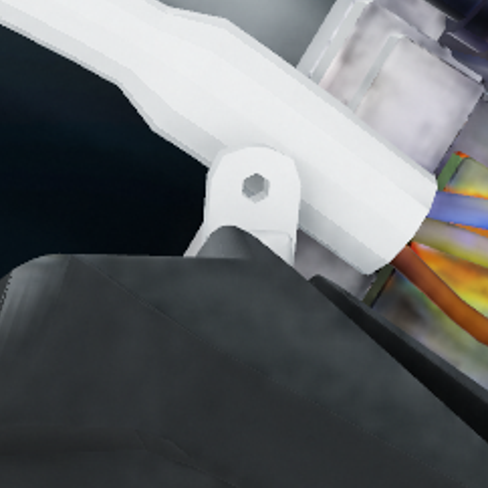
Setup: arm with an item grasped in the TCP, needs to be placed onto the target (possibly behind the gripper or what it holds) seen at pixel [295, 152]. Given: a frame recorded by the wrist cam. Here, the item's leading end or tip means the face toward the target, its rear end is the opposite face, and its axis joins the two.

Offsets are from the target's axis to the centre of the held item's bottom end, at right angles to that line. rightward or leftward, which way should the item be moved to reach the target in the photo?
rightward
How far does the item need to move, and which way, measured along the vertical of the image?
9 mm toward the top
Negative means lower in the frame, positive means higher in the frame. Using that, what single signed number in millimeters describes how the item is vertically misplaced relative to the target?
-9 mm
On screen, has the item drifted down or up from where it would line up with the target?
Down
